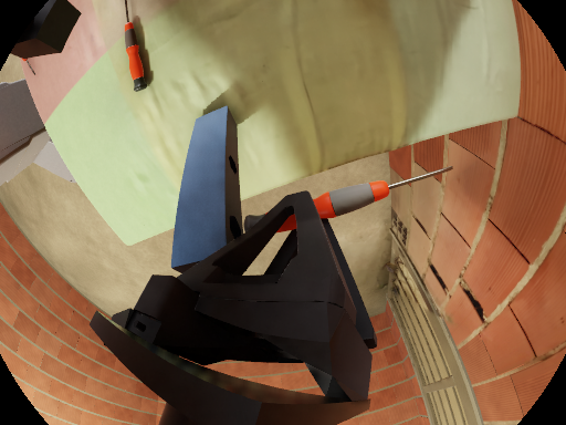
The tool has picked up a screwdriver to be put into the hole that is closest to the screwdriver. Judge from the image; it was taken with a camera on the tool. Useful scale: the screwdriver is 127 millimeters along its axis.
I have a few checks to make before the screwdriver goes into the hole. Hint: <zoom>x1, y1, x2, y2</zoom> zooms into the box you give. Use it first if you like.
<zoom>200, 150, 350, 300</zoom>
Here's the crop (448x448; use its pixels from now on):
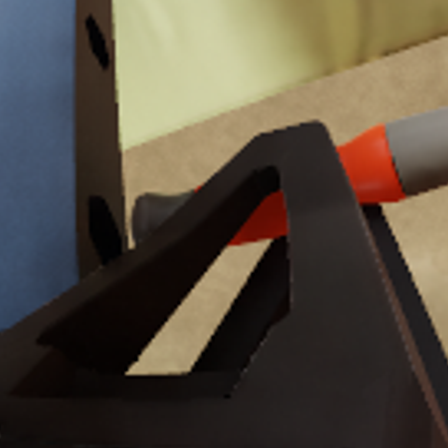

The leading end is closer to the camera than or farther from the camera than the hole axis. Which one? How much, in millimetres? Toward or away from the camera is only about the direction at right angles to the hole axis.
0.1 mm farther

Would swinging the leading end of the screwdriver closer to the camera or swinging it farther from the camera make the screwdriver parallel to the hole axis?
closer

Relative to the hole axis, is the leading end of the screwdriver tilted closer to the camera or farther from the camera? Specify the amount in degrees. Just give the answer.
12° farther

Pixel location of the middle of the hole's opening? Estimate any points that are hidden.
[106, 235]

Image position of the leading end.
[144, 235]

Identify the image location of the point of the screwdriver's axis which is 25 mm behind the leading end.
[254, 203]

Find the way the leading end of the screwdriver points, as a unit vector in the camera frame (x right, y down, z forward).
[-0.91, 0.28, 0.31]

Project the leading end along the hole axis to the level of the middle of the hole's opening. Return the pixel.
[109, 245]

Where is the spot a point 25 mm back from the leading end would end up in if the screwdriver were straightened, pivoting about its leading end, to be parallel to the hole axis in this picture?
[259, 201]
